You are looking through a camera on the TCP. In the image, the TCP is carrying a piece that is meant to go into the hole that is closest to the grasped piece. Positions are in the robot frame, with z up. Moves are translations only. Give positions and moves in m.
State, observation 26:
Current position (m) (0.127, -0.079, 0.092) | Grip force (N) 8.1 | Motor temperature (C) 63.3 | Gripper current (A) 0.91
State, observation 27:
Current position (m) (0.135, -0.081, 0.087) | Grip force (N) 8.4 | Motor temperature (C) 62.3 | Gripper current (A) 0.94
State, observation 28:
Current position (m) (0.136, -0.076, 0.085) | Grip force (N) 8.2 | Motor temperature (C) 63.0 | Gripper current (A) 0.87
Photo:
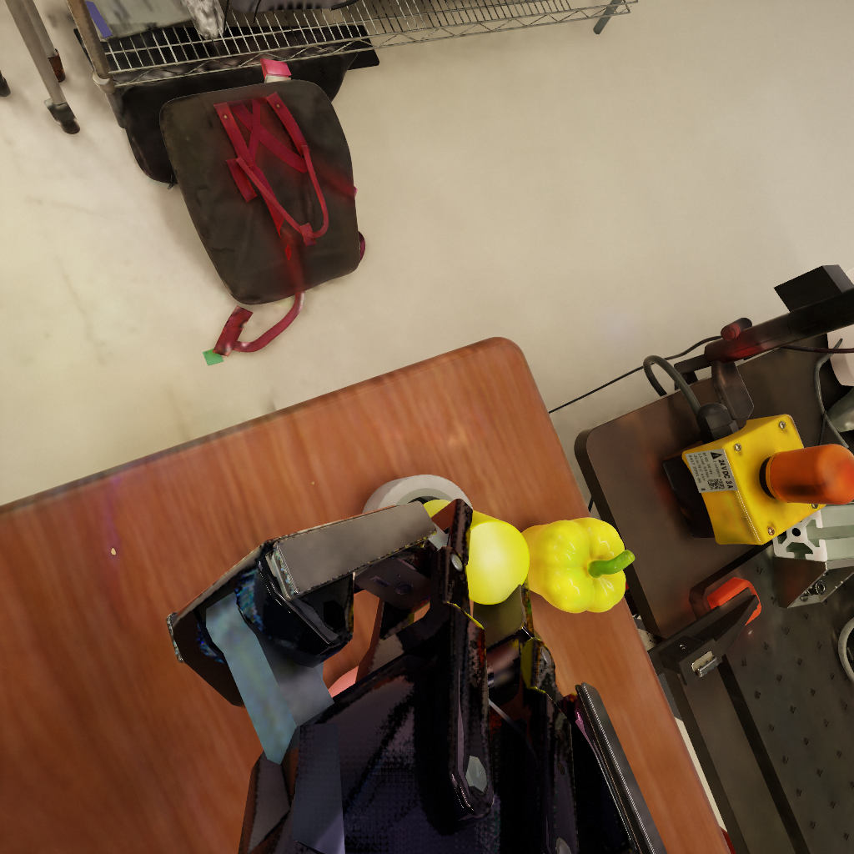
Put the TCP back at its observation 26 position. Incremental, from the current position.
(-0.009, -0.003, 0.007)
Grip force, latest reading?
8.2 N
